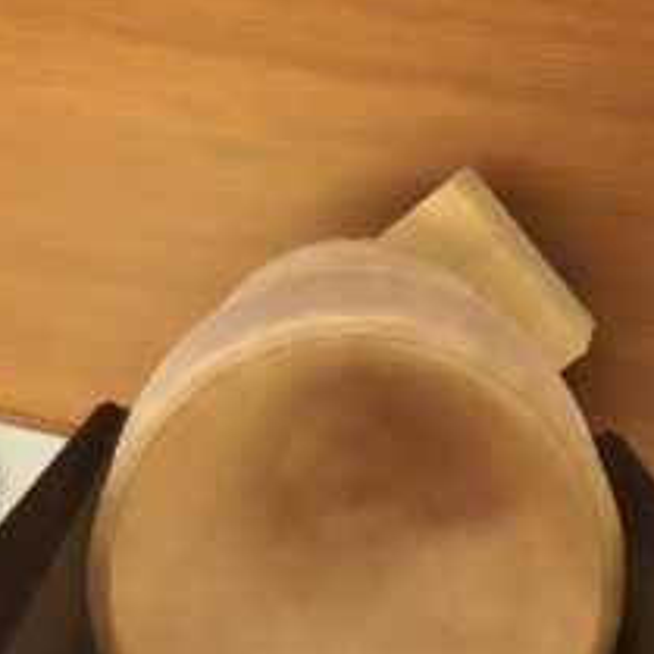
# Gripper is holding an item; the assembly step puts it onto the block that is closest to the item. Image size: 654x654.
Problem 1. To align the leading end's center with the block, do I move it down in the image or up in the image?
up

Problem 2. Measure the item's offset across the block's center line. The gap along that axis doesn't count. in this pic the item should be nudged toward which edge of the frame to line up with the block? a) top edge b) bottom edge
a

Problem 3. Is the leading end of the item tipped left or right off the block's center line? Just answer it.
left
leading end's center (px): (353, 394)
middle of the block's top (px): (435, 328)
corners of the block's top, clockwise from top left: (287, 306), (451, 176), (591, 351), (419, 476)
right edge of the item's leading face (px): (512, 394)
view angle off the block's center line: 18°
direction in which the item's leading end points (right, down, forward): [-0.02, -0.07, 1.00]
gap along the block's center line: 0.0072 m
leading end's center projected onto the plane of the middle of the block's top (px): (367, 378)
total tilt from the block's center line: 15°
